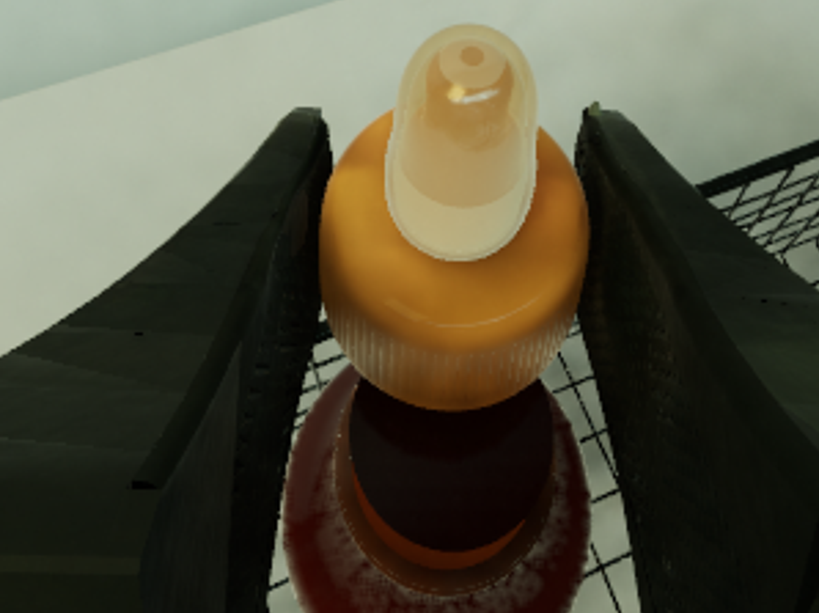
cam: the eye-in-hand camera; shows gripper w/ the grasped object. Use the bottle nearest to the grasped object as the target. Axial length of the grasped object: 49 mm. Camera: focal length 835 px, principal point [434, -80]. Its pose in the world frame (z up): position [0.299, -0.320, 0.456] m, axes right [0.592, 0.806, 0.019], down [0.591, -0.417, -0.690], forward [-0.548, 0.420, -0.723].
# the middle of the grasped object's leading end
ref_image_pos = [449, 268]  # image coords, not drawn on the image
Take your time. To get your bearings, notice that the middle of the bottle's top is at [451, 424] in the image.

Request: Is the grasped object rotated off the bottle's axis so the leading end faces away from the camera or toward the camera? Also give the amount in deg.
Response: 1.1 deg toward
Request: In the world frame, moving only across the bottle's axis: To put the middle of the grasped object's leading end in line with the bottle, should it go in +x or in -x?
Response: +x
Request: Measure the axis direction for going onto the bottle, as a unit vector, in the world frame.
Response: [0.00, 0.00, -1.00]
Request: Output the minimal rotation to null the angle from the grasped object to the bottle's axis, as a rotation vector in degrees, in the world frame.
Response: [1, 1, 0]
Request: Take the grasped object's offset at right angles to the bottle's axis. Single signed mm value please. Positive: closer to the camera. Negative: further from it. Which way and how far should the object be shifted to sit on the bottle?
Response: 15.8
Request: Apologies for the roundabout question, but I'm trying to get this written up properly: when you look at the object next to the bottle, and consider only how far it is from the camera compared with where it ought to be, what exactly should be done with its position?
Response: Move it closer to the camera
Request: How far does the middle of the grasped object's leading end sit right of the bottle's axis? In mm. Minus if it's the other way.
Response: -2.2
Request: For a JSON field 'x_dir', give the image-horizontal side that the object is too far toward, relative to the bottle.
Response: left
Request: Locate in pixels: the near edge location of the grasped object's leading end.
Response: [433, 411]
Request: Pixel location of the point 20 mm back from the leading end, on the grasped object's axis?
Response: [454, 195]
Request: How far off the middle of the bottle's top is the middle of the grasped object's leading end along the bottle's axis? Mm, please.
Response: Hard to tell from nearly end-on: about 4 to 17 mm. A look from the side would help.
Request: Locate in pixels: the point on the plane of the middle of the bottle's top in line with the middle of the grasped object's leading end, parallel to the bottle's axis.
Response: [447, 288]
